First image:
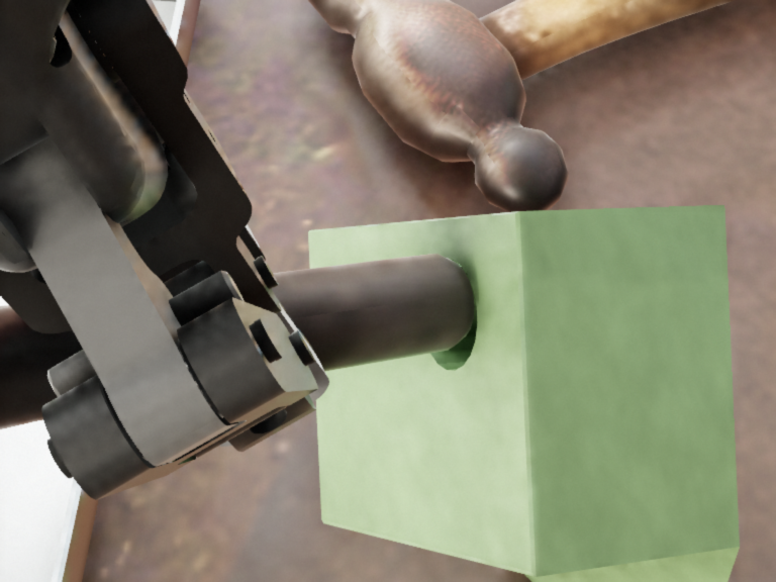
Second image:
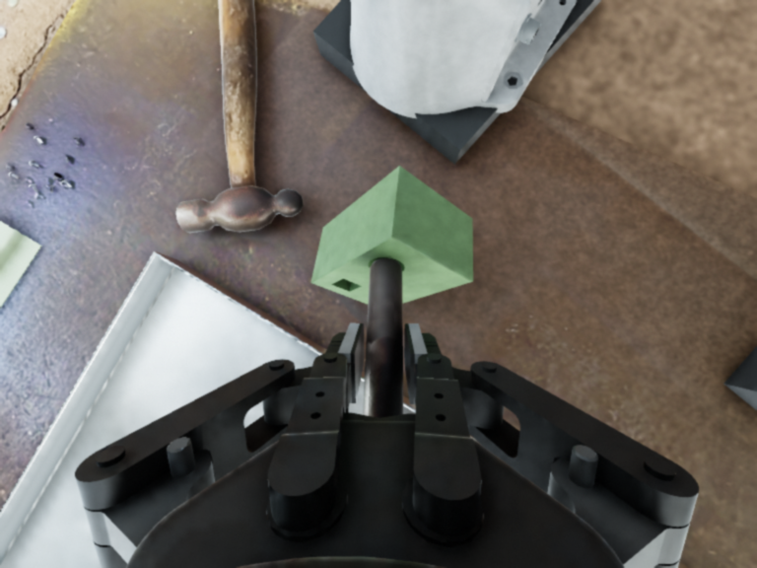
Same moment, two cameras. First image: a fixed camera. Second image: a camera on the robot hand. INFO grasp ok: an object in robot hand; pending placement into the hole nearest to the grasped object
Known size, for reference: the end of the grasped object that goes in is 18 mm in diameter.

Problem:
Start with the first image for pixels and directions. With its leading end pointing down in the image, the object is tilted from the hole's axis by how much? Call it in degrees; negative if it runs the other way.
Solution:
-4

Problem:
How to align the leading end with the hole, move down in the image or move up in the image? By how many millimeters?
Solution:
down, 2.6 mm

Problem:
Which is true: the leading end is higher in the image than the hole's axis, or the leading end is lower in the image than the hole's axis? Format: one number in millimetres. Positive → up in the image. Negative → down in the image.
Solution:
2.6

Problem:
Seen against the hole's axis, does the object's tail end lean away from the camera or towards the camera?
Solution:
towards

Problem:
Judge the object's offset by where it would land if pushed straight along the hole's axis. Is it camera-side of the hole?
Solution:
Yes.

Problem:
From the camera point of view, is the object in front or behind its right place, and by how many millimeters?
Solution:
In front, 3.3 mm
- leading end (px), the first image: (451,299)
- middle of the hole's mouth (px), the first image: (448,314)
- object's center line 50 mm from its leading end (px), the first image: (204,336)
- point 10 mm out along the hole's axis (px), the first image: (400,317)
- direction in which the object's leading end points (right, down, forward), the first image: [0.86, -0.12, 0.50]
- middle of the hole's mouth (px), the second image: (386,266)
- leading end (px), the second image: (386,264)
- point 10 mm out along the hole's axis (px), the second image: (384,282)
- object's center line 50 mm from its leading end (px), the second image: (384,355)
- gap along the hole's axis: 0.9 mm
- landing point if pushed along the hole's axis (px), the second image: (386,263)
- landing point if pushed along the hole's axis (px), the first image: (456,299)
